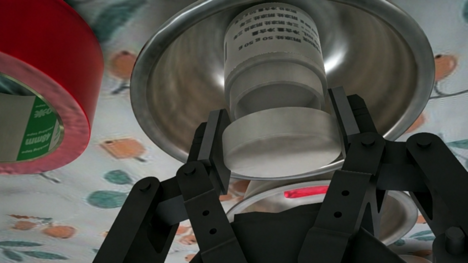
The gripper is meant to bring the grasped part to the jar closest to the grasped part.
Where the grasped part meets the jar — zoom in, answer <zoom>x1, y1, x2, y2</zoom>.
<zoom>190, 0, 400, 210</zoom>
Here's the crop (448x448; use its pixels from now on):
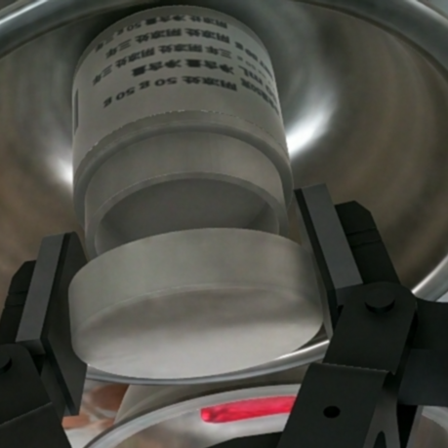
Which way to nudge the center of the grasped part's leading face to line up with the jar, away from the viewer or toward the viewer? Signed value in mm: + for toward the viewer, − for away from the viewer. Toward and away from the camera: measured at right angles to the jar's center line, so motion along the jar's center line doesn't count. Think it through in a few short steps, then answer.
Leading end at (190, 284), jar at (186, 240)
Gap along the axis ≈ 9.2 mm
Pushed straight on, it lands at (186, 249)
Its miss has a component of 8.7 px away from the viewer
Scale that way ≈ 2.89 px/mm
Offset = 8.7 / 2.89 = 3.0 mm
=> 3.0
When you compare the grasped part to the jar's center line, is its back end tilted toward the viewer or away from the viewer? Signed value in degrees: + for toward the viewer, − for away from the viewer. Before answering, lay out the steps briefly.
If it were straight, the grasped part would be seen about 54° from end-on
It's seen about 66° from end-on
Its back end leans 66 - 54 = 12° away from the viewer, so its leading end points toward the viewer
=> -12
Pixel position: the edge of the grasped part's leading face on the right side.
(313, 269)
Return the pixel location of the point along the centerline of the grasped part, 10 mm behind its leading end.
(195, 328)
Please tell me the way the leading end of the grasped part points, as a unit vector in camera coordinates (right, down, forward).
[-0.07, -0.91, 0.41]
